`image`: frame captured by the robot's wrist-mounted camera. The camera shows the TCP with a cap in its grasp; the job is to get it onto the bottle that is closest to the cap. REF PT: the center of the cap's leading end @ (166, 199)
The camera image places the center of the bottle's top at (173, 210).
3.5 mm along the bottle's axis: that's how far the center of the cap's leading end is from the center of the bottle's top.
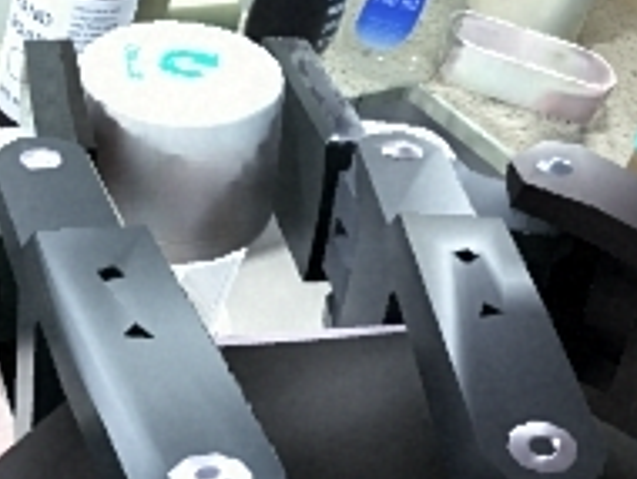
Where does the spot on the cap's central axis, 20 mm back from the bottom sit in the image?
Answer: (180, 87)
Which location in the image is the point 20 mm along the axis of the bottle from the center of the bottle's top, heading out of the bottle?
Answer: (209, 106)
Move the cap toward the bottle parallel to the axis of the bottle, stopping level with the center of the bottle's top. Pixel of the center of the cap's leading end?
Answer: (160, 216)
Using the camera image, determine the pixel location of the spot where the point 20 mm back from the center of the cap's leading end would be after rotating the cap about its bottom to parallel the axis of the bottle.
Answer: (202, 91)
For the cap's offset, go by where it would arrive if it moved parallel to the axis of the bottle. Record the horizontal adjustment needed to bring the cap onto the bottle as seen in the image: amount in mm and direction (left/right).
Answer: 2 mm right
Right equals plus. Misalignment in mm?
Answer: -2 mm
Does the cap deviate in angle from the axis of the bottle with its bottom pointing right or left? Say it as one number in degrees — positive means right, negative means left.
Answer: 9
